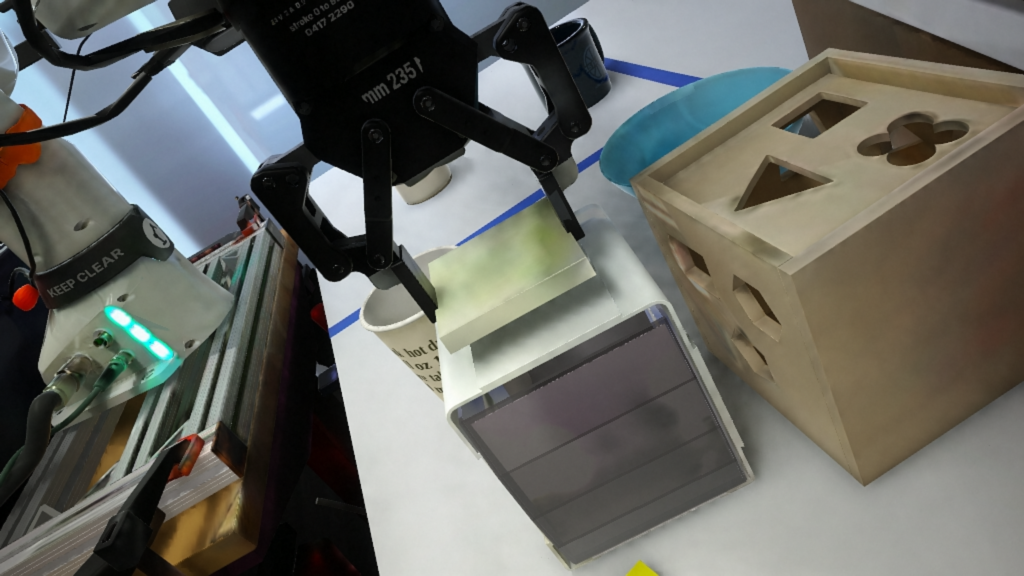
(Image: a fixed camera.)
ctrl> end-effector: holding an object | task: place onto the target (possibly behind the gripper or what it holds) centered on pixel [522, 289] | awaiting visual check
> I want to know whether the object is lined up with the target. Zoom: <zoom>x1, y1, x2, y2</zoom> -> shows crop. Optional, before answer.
<zoom>350, 120, 760, 530</zoom>
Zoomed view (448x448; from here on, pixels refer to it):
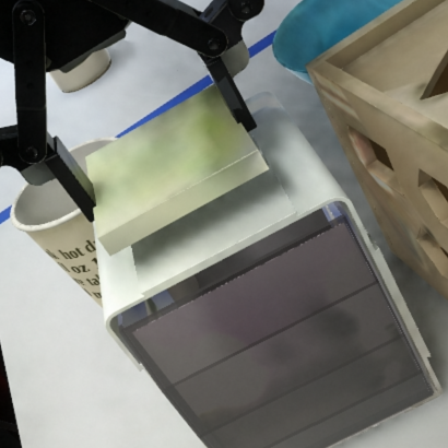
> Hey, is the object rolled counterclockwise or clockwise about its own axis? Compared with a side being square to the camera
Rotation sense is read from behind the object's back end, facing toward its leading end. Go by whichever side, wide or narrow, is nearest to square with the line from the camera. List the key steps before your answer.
Across its leading end, its midline runs from (102, 211) to (244, 129)
Square to the camera, that would run from (103, 215) to (241, 126)
So it's rolled about 6° clockwise
Answer: Clockwise
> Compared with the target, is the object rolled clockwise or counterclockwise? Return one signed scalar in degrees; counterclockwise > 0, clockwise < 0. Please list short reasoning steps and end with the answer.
Across its leading end, its midline runs from (102, 211) to (244, 129)
Matched to the target, that would run from (102, 210) to (244, 130)
So it's rolled about 1° counterclockwise
Answer: 1
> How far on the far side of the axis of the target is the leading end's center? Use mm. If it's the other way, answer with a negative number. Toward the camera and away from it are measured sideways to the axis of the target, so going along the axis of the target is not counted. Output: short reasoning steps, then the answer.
Leading end at (172, 171), target at (188, 184)
Gap along the axis ≈ 15.7 mm
Pushed straight on, it lands at (188, 196)
Its miss has a component of 9.8 px to the near side
Scale that way ≈ 1.09 px/mm
Offset = 9.8 / 1.09 = 9.0 mm
Answer: -9.0
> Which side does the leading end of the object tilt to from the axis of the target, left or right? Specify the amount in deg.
Right, 1°
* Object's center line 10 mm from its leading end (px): (162, 154)
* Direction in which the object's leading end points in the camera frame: [0.48, 0.74, 0.48]
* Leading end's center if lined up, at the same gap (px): (172, 160)
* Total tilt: 2°
